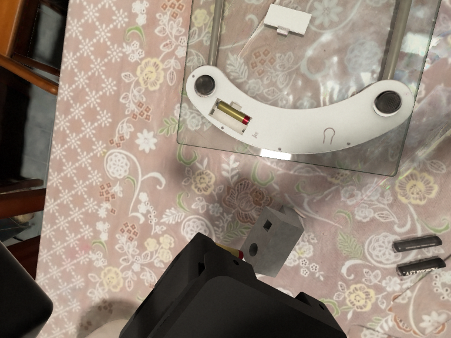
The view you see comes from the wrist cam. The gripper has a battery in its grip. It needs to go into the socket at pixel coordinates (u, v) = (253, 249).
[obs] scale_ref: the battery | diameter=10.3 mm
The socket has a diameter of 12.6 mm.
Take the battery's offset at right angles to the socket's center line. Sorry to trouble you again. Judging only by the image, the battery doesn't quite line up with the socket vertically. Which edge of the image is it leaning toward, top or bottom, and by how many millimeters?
Bottom, 9.0 mm

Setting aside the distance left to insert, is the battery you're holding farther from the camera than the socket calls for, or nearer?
Farther

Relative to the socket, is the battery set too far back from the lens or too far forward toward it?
Too far back from the lens, 5.6 mm.

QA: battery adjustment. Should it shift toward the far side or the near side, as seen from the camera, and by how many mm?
Near side, 5.6 mm
